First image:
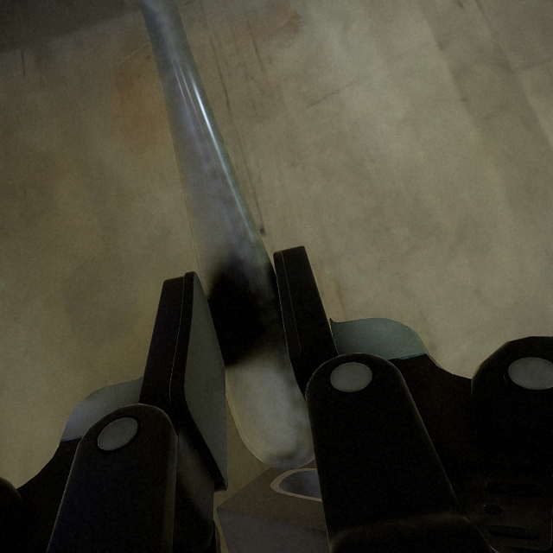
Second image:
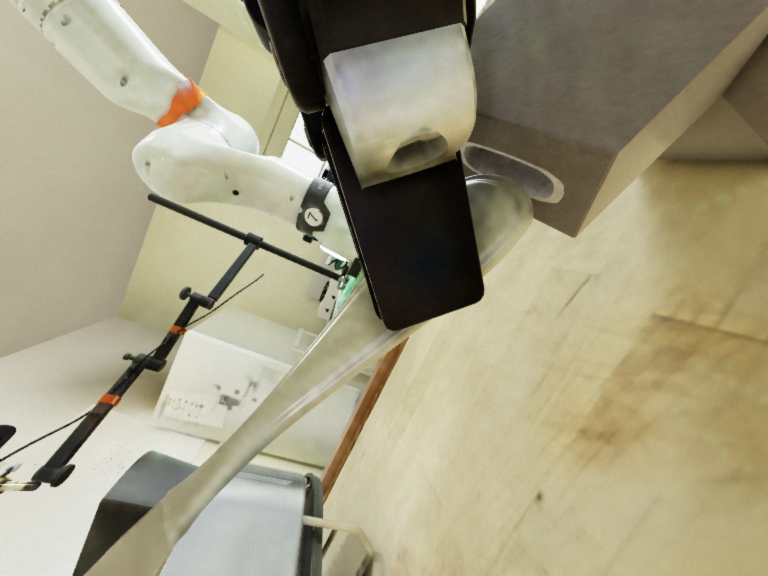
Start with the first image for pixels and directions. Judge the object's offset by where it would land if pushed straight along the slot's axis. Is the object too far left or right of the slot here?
left
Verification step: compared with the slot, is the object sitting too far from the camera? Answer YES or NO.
YES
